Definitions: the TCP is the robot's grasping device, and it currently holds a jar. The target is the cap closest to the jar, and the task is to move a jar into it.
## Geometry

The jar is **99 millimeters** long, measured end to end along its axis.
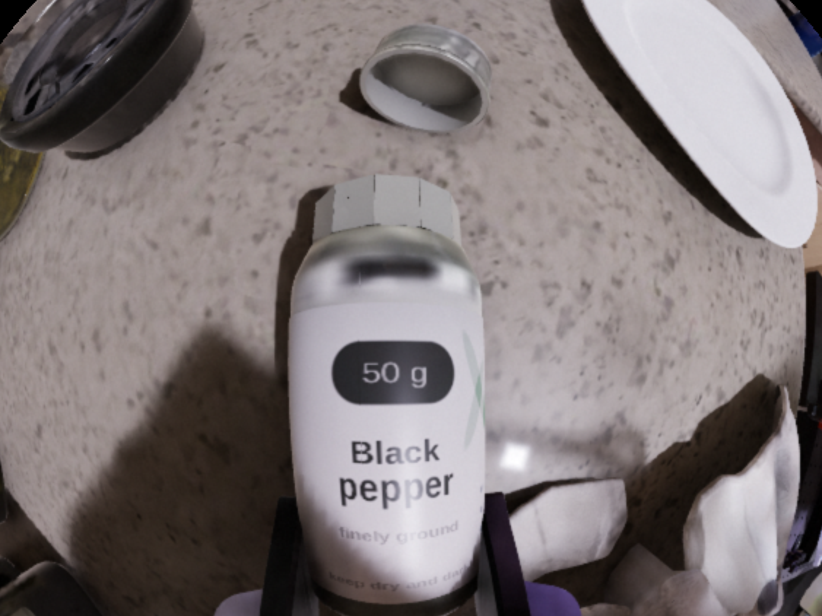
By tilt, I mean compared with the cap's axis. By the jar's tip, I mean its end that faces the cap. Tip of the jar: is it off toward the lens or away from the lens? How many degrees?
Away from the lens, 7°
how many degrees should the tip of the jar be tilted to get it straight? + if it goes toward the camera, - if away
+7°
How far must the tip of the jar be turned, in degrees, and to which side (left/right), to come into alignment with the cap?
14 degrees, right
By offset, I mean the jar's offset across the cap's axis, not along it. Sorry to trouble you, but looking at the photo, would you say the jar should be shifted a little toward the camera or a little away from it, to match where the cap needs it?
away
